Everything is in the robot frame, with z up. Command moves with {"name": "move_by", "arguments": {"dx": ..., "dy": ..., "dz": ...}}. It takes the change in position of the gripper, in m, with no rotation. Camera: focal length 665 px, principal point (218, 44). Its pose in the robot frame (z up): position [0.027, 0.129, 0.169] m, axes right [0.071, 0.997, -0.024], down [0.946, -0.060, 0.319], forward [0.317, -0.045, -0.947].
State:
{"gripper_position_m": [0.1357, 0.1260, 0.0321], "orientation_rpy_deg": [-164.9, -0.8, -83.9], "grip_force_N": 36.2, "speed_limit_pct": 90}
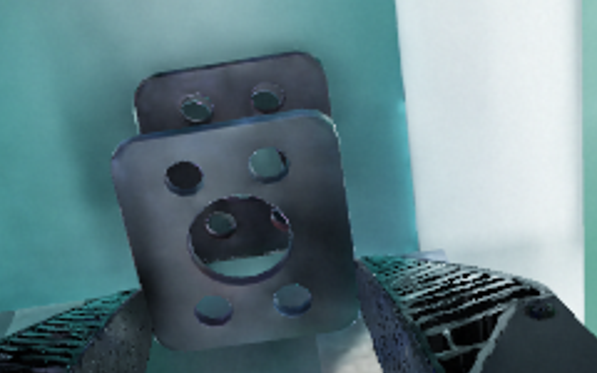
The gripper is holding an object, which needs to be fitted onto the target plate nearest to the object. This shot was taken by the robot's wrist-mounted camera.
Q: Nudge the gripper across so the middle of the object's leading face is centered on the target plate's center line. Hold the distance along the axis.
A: {"name": "move_by", "arguments": {"dx": -0.0030, "dy": 0.0012, "dz": 0.0000}}
